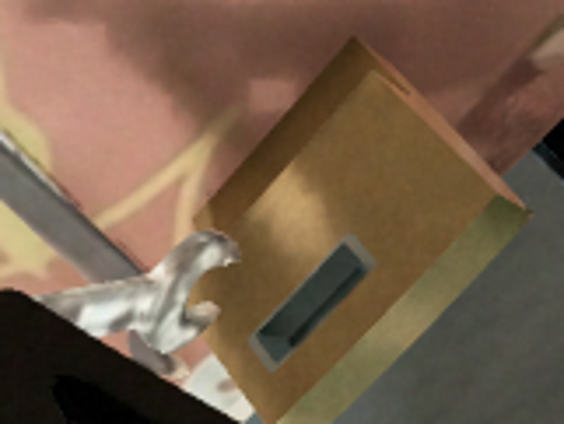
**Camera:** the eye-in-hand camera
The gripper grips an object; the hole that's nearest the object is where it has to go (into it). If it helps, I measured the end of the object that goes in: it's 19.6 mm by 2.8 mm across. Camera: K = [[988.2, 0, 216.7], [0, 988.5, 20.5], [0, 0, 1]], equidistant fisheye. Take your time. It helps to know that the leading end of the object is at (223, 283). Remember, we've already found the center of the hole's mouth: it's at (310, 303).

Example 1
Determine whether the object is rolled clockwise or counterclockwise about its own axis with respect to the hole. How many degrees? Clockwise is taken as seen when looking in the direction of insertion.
17 deg counterclockwise

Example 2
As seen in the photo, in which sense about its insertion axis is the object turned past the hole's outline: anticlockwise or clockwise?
anticlockwise

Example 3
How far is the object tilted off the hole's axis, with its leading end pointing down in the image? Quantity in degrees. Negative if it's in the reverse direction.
-14

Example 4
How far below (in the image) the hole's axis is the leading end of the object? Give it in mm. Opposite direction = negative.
0

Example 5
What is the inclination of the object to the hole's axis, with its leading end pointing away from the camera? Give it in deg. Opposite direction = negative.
+6

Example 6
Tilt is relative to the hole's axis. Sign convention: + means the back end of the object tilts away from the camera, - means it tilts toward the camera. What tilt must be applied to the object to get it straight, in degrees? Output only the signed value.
+6

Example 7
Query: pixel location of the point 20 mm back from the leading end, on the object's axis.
(146, 300)

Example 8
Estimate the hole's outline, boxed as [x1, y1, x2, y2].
[254, 240, 368, 365]

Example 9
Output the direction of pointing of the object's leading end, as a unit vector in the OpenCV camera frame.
[0.53, 0.10, 0.84]

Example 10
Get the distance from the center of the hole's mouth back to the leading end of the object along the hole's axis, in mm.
26

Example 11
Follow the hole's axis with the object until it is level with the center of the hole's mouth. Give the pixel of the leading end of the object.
(308, 302)

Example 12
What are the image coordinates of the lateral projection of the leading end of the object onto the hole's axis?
(225, 284)

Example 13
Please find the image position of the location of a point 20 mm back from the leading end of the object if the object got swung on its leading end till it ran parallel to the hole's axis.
(141, 263)

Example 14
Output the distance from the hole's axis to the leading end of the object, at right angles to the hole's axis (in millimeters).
0

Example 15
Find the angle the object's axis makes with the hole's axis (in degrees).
15
